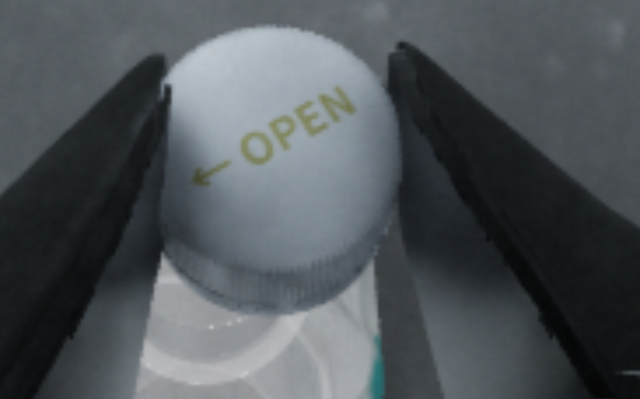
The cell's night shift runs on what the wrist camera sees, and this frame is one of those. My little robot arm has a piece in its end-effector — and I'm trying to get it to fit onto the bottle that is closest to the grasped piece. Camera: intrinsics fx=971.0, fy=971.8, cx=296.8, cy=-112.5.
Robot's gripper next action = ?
Swing the piece's top 3° to the right, pivoting on its bottom. Move the piece 7.0 mm to the left. Then push it straight on.

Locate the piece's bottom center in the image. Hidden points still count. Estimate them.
(269, 190)

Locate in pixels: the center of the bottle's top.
(210, 231)

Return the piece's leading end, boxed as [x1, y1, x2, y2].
[148, 82, 390, 317]

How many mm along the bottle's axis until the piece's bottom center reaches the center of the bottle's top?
14.9 mm

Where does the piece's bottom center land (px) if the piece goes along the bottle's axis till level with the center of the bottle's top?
(262, 235)

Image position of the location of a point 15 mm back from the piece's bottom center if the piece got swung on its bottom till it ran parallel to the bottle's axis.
(278, 135)
